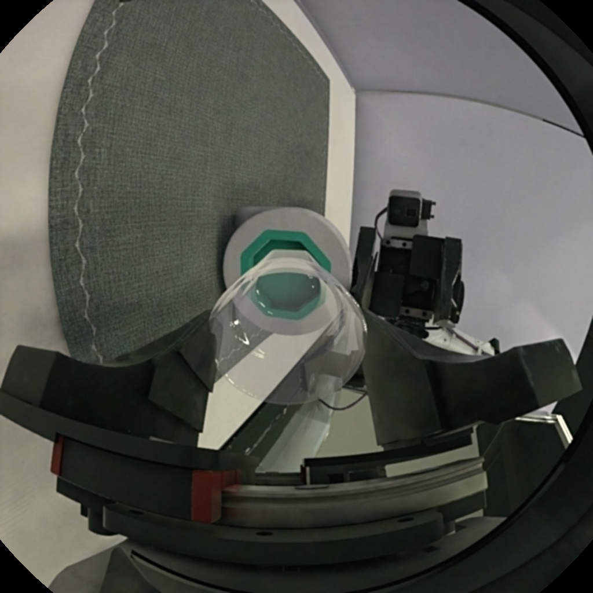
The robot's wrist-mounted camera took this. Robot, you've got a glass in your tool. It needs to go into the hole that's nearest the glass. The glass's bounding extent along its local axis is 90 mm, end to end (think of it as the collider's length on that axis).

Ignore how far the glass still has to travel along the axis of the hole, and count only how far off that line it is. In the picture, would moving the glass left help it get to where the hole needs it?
Yes
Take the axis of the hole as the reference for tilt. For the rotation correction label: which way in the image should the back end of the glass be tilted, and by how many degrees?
Left, 13°
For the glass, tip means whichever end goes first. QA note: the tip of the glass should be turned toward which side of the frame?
Right
